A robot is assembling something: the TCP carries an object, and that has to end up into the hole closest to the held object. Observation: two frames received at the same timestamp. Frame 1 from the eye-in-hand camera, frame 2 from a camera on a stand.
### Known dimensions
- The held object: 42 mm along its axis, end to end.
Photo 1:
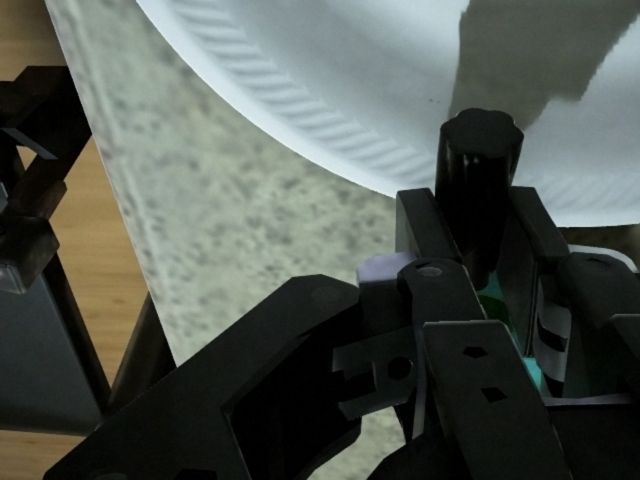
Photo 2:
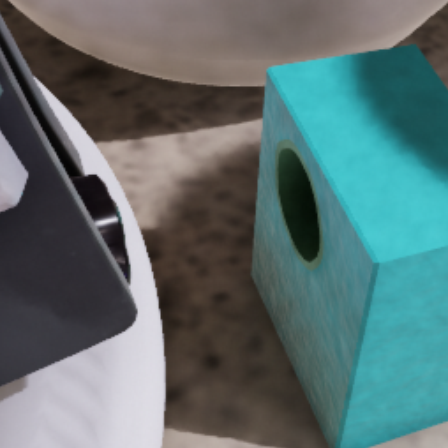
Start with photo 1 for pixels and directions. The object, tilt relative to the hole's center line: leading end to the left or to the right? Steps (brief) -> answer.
Leading end at (459, 271)
30 mm back along its center line: (471, 174)
If it were straight, that would be at (468, 170)
The difference has a component of 4.3 px to the right
At about 4.87 px/mm, that's 4.3 / 4.87 = 0.9 mm
Its rear end leans asin(0.9 / 30) = 2° that way, so its leading end points to the left
Final answer: Left

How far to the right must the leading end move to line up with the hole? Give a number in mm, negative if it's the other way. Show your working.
Leading end at (459, 271), hole at (483, 317)
Gap along the axis ≈ 27.9 mm
Pushed straight in, it lands at (452, 346)
Its miss has a component of 27.6 px to the left
Scale that way ≈ 3.83 px/mm
Offset = 27.6 / 3.83 = 7.2 mm
Final answer: 7.2

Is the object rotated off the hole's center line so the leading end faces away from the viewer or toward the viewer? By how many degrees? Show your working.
If it were straight, the object would be seen about 45° from end-on
It's seen about 43° from end-on
Its rear end leans 45 - 43 = 2° toward the viewer, so its leading end points away from the viewer
Final answer: 2° away

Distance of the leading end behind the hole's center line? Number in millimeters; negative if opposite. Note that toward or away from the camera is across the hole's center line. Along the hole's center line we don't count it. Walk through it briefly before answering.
Photo 1: leading end at (459, 271), hole at (483, 317)
Photo 2: leading end at (117, 238), hole at (297, 204)
Let g be the gap along the axis, d the offset away from photo 1's camera, and s the offset to the right in photo 1
s ≈ -7.2 mm
In photo 1 it looks 10.0 mm out along the axis: 0.67 g + 0.74 d + 0.02 s = 10.0
In photo 2 it looks 22.5 mm out along the axis: 0.95 g + 0.25 d + 0.17 s = 22.5
Solving: g = 28.0 mm, d = -11.7 mm
Final answer: -11.7
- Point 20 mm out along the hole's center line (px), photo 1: (490, 265)
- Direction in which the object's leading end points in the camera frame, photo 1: [0.04, 0.70, 0.71]
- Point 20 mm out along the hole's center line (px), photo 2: (163, 234)
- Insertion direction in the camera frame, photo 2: [0.89, -0.21, 0.41]
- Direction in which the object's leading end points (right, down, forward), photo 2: [0.89, -0.16, 0.43]
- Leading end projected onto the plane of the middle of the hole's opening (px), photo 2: (326, 192)

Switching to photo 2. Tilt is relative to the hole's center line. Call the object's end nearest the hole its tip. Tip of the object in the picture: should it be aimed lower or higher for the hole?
higher

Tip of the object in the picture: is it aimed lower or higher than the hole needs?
lower
